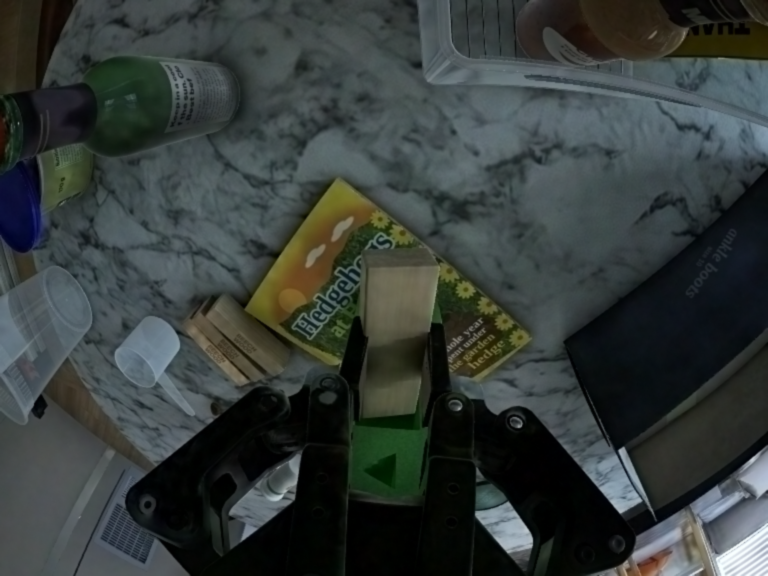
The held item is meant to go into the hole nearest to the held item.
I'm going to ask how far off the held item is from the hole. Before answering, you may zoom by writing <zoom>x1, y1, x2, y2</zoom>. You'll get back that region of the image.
<zoom>290, 190, 550, 450</zoom>
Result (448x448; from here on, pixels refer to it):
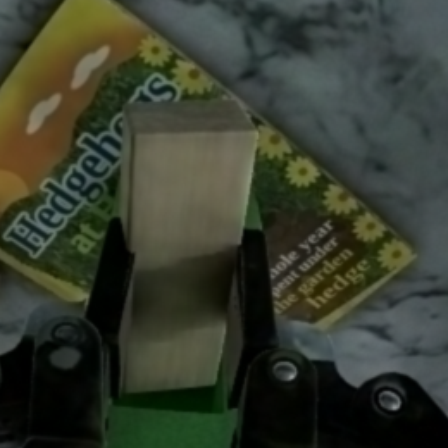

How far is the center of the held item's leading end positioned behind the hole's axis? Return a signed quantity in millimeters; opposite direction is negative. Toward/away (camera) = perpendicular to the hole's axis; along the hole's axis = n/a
3.1

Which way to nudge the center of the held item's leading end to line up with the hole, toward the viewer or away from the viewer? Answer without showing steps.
toward

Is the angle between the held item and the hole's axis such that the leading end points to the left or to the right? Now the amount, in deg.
right, 1°

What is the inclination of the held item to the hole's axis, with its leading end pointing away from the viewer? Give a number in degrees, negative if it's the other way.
0

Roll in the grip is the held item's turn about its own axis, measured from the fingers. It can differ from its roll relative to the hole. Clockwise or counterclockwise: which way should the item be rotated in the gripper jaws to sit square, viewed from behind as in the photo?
Clockwise

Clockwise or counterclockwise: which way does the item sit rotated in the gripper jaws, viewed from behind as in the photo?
Counterclockwise

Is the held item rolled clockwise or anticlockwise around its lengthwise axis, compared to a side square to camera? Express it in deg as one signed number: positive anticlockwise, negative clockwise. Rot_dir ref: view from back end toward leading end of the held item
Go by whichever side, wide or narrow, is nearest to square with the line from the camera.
12

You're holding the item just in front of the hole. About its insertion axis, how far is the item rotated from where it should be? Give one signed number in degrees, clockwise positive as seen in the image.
-12°

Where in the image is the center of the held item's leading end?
(165, 371)

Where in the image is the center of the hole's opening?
(165, 381)

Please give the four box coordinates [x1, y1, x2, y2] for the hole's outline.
[103, 349, 224, 414]

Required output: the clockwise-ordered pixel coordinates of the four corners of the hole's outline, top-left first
(111, 349), (222, 356), (224, 414), (103, 405)

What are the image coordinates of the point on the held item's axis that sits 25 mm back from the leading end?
(169, 304)

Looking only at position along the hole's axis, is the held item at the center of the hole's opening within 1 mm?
yes

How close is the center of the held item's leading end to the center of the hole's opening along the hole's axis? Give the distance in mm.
0.5 mm

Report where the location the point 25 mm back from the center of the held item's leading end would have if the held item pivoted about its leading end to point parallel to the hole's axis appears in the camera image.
(171, 304)

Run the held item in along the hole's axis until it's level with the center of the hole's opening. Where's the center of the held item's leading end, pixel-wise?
(164, 372)
